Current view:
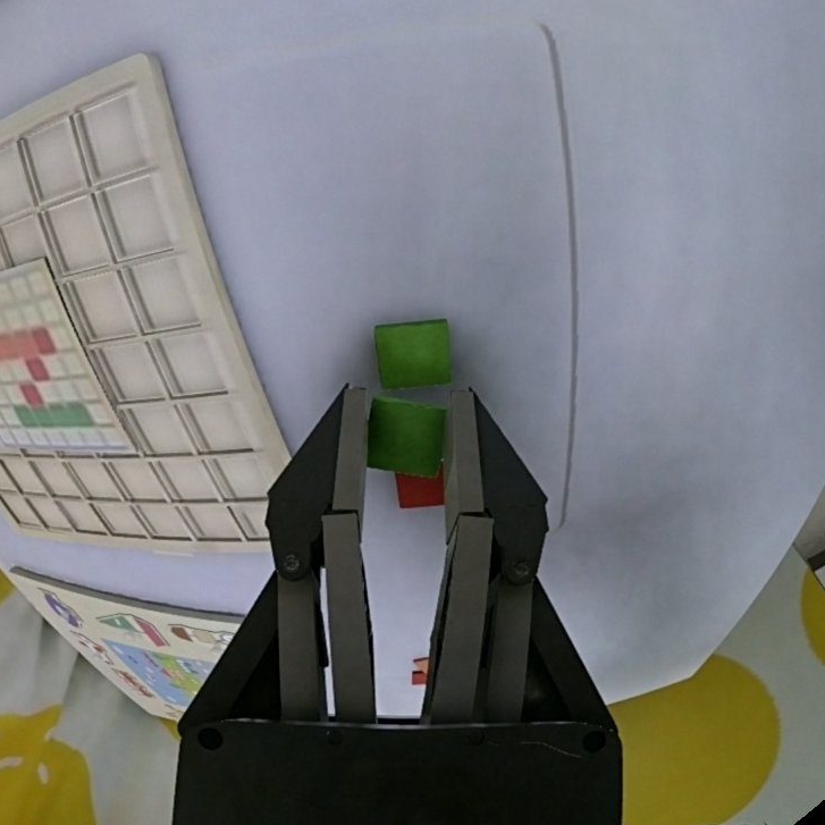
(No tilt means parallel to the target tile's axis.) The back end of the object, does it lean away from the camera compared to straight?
No
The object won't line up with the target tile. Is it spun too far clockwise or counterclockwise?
It's spun 17° too far clockwise.
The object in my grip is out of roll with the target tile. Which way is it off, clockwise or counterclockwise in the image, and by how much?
Clockwise, by 17°.
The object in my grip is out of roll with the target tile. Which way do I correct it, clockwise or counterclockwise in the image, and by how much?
Counterclockwise, by 17°.
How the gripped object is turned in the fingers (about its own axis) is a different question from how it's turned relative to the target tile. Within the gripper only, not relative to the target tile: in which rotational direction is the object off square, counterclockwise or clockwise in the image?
Clockwise
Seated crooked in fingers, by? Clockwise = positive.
+10°
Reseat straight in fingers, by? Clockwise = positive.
-10°
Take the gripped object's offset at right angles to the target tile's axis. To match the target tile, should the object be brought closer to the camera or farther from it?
Closer
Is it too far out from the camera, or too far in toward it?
Too far out from the camera, 13 mm.
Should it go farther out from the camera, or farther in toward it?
Farther in toward the camera, 13 mm.
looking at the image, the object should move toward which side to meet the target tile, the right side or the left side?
the right side
